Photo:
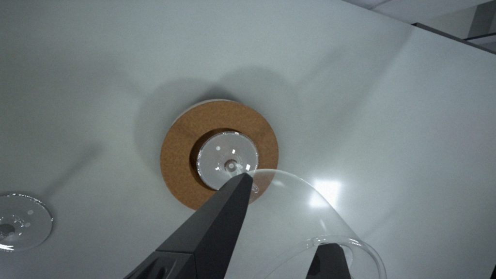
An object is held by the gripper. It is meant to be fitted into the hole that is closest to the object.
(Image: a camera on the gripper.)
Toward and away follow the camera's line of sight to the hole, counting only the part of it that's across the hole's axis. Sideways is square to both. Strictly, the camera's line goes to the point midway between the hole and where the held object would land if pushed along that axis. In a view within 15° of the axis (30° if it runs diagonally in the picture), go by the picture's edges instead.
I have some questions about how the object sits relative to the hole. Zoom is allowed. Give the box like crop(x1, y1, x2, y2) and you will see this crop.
crop(100, 19, 360, 279)
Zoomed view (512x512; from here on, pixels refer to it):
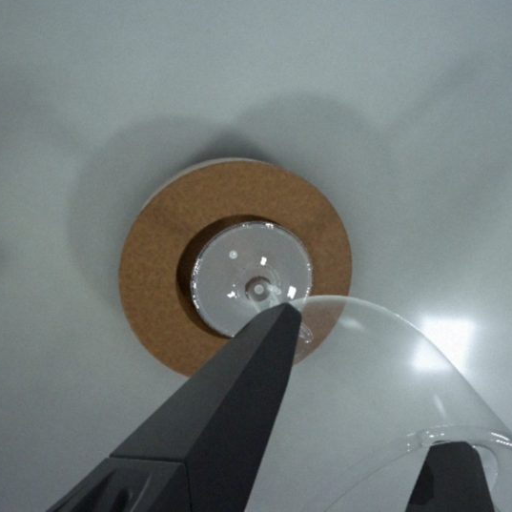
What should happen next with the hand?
Move the object 3.7 mm left and 2.8 mm toward the camera. Then push it straight in.
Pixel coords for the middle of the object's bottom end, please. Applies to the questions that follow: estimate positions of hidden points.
[253, 281]
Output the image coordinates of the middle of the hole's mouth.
[243, 279]
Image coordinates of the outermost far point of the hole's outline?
[270, 332]
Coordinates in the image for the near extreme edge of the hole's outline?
[214, 221]
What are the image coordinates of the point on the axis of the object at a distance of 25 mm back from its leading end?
[264, 300]
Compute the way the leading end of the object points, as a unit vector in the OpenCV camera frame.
[-0.26, -0.22, 0.94]
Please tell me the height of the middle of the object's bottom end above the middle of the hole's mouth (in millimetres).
0.7
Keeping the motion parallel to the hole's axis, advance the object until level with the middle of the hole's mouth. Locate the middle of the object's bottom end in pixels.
[253, 280]
